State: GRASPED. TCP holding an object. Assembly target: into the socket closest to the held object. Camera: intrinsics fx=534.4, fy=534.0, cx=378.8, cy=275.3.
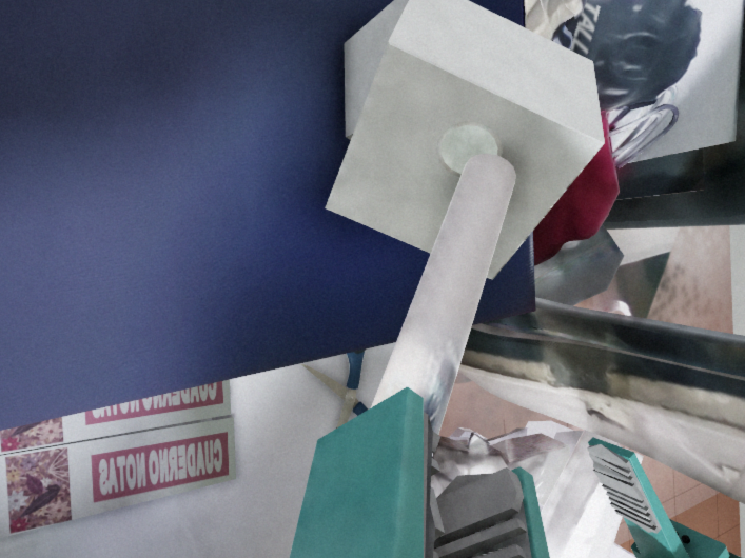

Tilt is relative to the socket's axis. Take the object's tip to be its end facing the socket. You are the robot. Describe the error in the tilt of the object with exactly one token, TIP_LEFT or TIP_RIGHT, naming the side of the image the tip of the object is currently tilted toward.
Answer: TIP_RIGHT

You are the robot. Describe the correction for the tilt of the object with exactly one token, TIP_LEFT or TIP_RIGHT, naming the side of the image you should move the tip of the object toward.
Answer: TIP_LEFT

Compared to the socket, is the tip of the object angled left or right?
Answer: Right.

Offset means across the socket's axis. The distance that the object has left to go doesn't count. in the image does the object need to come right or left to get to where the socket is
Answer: left

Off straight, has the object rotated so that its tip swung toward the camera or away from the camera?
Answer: Toward the camera

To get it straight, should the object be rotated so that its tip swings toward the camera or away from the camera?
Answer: Away from the camera

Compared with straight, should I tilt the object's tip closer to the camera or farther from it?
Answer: Farther from the camera.

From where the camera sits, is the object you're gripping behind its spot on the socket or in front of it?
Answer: Behind

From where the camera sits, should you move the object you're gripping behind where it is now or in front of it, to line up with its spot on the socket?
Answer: In front
